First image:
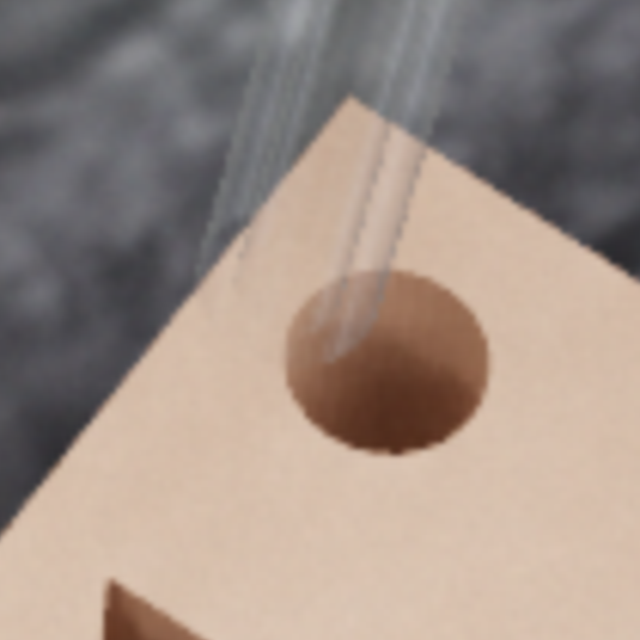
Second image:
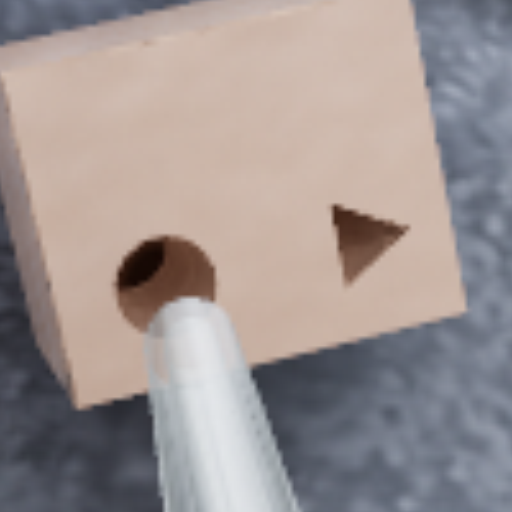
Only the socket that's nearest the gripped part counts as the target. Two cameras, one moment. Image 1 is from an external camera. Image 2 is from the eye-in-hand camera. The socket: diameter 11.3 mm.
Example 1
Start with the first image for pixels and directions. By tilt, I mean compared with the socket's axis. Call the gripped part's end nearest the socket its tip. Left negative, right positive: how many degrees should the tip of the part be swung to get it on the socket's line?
4°

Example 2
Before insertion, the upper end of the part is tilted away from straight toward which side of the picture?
Right

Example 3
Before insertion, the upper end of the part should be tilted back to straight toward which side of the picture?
Left

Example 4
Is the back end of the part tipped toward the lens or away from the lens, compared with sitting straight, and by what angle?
Away from the lens, 6°

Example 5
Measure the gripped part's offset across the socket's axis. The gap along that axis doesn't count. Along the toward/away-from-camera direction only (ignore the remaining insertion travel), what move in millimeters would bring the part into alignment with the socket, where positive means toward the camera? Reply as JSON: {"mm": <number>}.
{"mm": 1.9}

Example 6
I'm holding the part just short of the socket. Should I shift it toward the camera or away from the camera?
I should shift it toward the camera.

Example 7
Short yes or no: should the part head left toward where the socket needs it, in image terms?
No

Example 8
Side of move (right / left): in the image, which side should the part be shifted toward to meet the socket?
Right

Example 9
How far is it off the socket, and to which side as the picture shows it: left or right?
6.0 mm to the left
